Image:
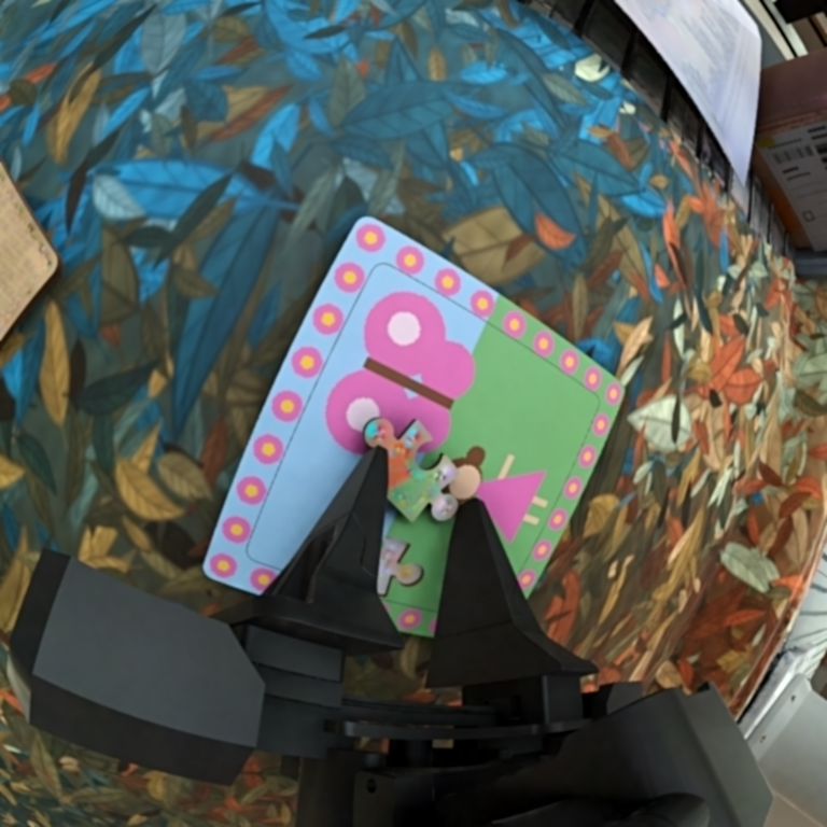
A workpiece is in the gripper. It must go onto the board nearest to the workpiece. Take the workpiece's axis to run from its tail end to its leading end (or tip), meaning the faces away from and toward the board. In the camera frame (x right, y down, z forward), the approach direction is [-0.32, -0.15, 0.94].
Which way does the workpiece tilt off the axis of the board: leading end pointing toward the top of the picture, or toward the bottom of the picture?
Up

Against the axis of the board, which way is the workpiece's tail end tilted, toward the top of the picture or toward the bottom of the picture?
Down

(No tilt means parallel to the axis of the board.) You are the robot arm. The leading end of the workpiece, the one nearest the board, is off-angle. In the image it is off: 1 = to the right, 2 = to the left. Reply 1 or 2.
2

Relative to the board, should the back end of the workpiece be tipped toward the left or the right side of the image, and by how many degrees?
Toward the left side, 5 degrees

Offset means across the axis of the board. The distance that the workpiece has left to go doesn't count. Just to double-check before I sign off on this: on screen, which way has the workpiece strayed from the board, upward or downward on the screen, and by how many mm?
Upward, 4 mm

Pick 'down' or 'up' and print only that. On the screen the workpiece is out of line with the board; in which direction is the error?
up

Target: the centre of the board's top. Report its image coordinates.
x=445, y=474

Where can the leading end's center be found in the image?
x=412, y=471

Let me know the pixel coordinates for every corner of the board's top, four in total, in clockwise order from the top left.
x=362, y=211, x=627, y=386, x=498, y=647, x=199, y=574

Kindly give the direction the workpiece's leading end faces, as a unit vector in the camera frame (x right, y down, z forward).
[-0.40, -0.21, 0.89]

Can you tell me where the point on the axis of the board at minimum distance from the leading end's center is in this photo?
x=450, y=477

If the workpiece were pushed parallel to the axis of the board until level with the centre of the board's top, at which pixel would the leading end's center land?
x=408, y=468

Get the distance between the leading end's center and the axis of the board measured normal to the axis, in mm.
16
